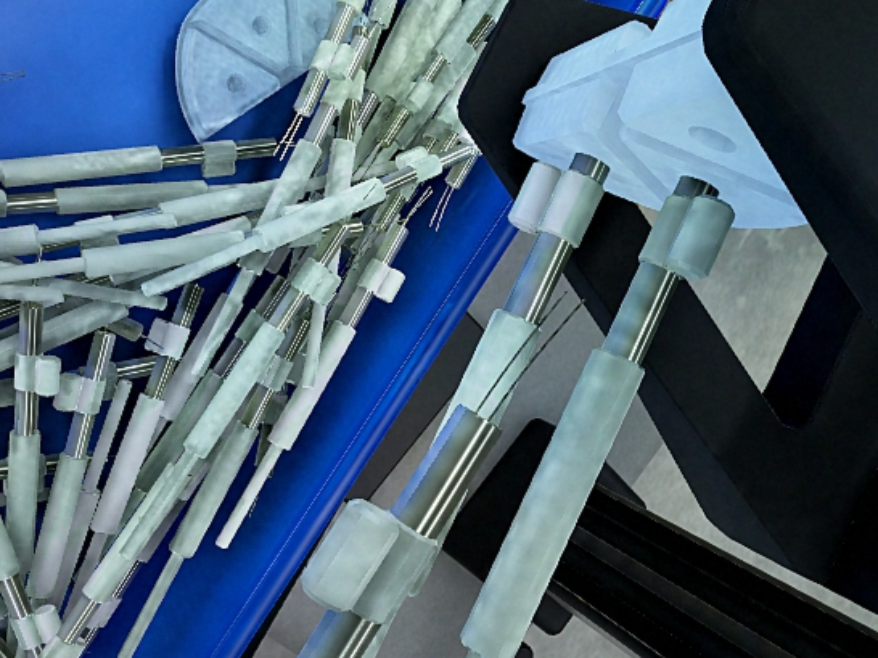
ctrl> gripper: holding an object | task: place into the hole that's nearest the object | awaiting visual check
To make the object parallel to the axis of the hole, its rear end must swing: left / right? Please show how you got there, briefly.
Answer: Leading end at [575, 294]
20 mm back along its center line: [408, 557]
If it were straight, that would be at [444, 575]
The difference has a component of 39.3 px left
At about 15.62 px/mm, that's 39.3 / 15.62 = 2.5 mm
Its rear end leans asin(2.5 / 20) = 7° that way, so its leading end points right
So: Right

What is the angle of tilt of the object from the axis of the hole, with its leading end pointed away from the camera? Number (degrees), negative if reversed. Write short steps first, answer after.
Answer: If it were straight, the object would be seen about 82° from end-on
It's seen about 81° from end-on
Its rear end leans 82 - 81 = 1° toward the camera, so its leading end points away from the camera
So: 1

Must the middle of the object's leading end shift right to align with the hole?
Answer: Yes

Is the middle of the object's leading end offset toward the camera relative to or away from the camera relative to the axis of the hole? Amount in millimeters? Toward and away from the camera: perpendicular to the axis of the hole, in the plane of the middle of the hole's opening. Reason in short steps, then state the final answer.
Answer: Leading end at [575, 294], hole at [713, 135]
Gap along the axis ≈ 15.1 mm
Pushed straight in, it lands at [670, 89]
Its miss has a component of 25.0 px toward the camera
Scale that way ≈ 5.36 px/mm
Offset = 25.0 / 5.36 = 4.7 mm
So: 4.7 mm toward
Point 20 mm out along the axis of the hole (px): [596, 390]
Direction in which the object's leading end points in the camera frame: [0.54, -0.84, 0.07]
